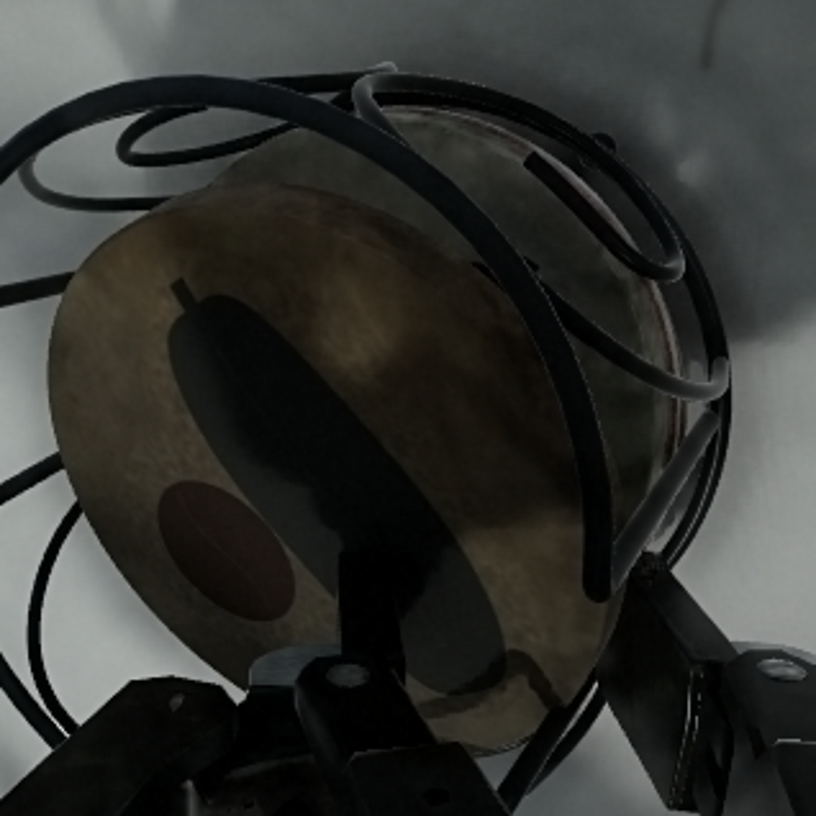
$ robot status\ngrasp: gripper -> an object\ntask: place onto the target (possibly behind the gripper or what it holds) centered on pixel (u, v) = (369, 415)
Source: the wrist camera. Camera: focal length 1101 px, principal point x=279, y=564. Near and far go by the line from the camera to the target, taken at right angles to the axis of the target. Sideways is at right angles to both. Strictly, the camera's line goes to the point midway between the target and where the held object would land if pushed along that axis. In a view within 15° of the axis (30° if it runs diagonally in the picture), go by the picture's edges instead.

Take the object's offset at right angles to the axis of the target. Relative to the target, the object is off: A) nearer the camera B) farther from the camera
A
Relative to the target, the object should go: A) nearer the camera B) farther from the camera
B
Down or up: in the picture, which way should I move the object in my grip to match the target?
up
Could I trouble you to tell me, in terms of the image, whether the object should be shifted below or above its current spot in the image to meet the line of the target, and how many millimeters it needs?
Above, 5.2 mm
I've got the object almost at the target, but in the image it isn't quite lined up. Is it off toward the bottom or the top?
bottom
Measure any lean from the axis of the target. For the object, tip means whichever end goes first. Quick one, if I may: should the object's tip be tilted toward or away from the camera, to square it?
Away
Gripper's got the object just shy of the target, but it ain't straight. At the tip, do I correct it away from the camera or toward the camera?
Away
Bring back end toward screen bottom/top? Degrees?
Toward screen top, 7°
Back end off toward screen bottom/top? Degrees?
Toward screen bottom, 7°
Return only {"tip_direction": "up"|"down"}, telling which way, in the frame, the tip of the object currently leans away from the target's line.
{"tip_direction": "up"}
